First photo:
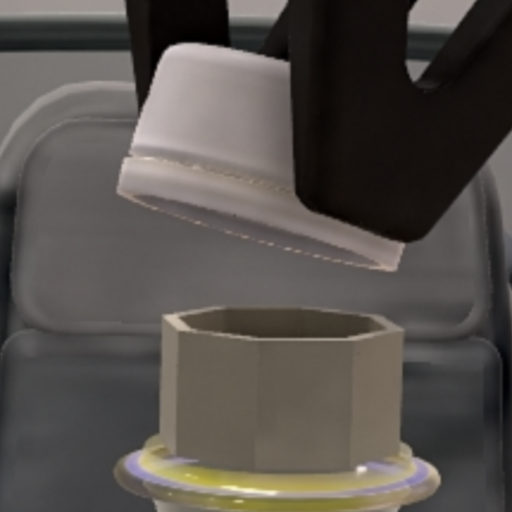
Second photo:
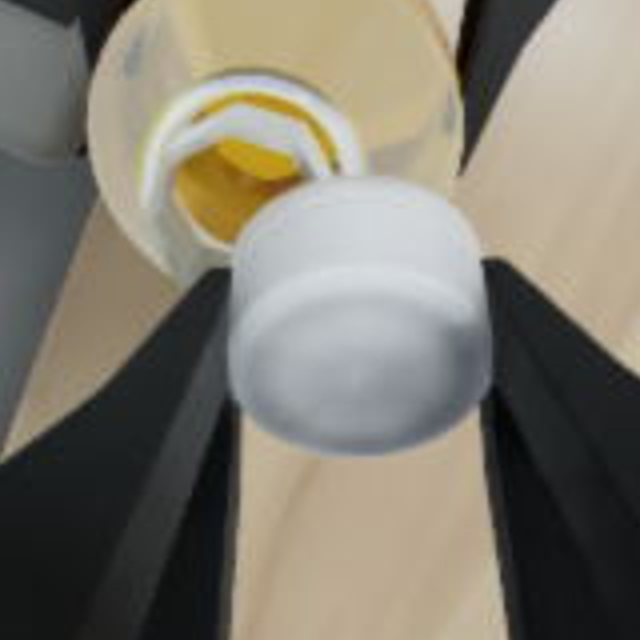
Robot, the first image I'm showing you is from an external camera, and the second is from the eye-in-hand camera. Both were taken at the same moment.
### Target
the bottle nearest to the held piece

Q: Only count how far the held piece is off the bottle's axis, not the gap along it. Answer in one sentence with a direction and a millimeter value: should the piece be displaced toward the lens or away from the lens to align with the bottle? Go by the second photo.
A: It should be displaced 2.0 mm toward the lens.
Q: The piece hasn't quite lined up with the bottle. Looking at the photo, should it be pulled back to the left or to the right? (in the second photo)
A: It should be pulled back to the left.
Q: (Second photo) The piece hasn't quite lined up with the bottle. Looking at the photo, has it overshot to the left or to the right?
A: It has overshot to the right.
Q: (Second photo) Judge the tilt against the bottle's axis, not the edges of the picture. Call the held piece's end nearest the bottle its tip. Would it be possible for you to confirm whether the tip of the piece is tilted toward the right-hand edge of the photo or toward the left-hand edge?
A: It is tilted toward the left-hand edge.
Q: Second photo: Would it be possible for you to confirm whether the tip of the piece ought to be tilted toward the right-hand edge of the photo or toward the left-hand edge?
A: It ought to be tilted toward the right-hand edge.
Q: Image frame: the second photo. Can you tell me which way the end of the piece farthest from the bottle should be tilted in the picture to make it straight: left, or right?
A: Left
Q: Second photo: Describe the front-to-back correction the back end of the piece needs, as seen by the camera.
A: Leaning toward the camera
